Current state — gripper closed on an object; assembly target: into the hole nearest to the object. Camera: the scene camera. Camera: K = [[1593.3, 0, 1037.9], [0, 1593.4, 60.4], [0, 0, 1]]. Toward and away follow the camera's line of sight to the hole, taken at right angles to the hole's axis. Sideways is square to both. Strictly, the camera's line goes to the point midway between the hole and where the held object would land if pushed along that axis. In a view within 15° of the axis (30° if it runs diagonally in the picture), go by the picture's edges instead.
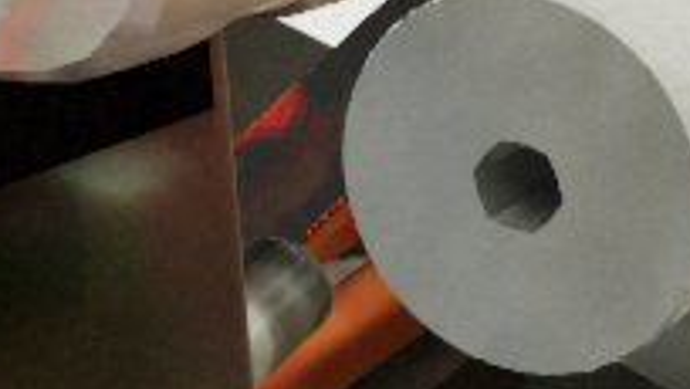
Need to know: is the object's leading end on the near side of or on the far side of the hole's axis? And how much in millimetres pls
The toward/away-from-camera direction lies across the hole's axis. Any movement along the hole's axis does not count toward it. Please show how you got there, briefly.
Leading end at (290, 278), hole at (517, 187)
Gap along the axis ≈ 30.0 mm
Pushed straight in, it lands at (551, 145)
Its miss has a component of 49.3 px to the near side
Scale that way ≈ 10.71 px/mm
Offset = 49.3 / 10.71 = 4.6 mm
Answer: near side, 4.6 mm
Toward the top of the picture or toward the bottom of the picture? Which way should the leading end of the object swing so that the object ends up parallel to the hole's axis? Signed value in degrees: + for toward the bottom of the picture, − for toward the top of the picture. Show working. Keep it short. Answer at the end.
Leading end at (290, 278)
10 mm back along its center line: (176, 380)
If it were straight, that would be at (166, 341)
The difference has a component of 38.9 px toward the bottom of the picture
At about 18.1 px/mm, that's 38.9 / 18.1 = 2.1 mm
Its rear end leans asin(2.1 / 10) = 12° that way, so its leading end points toward the top of the picture
Answer: 12
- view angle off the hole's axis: 36 degrees
